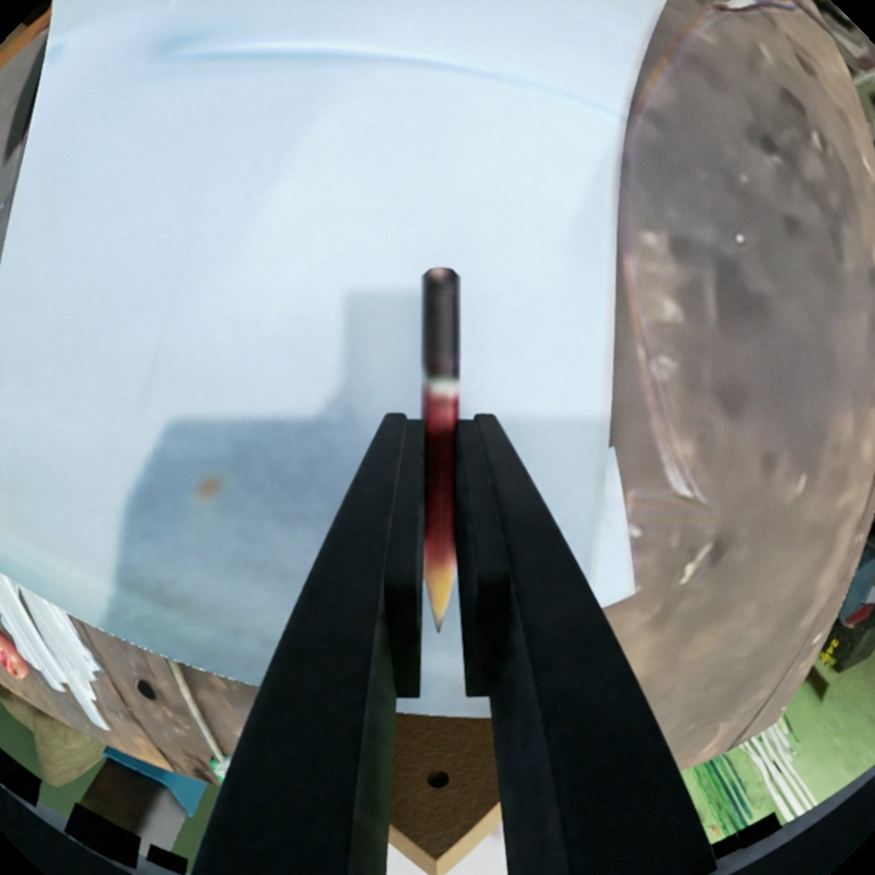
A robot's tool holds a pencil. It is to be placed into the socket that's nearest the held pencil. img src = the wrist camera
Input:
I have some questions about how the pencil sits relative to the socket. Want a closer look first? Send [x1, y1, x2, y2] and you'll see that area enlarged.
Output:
[220, 470, 620, 870]
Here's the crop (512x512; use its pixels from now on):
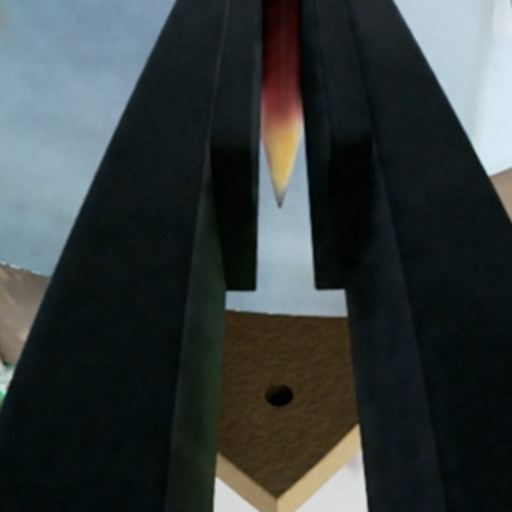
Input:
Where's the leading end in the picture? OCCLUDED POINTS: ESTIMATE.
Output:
(279, 207)
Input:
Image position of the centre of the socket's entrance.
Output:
(279, 395)
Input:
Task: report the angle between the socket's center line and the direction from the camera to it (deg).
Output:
29°
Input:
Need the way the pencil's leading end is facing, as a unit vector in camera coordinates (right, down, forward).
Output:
[-0.01, 0.99, 0.13]
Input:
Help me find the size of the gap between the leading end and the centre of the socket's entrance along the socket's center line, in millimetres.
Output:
63.4 mm
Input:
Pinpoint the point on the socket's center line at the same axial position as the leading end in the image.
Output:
(278, 213)
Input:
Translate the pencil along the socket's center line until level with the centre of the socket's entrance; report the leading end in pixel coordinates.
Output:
(280, 390)
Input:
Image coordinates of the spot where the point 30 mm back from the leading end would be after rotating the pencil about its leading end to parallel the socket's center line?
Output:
(279, 44)
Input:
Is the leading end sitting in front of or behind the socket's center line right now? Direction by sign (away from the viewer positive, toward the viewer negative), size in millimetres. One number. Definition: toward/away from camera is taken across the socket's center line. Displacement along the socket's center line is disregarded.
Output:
1.6
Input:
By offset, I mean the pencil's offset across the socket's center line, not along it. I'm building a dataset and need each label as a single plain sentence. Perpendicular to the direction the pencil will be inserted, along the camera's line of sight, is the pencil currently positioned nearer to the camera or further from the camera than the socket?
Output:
It is positioned further from the camera.
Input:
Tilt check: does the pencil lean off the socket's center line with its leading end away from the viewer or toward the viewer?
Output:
toward
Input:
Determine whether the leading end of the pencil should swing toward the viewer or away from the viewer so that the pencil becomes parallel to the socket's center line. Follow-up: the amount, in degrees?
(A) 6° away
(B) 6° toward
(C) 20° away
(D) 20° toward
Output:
A
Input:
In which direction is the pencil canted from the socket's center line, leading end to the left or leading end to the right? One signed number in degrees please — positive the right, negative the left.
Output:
-1
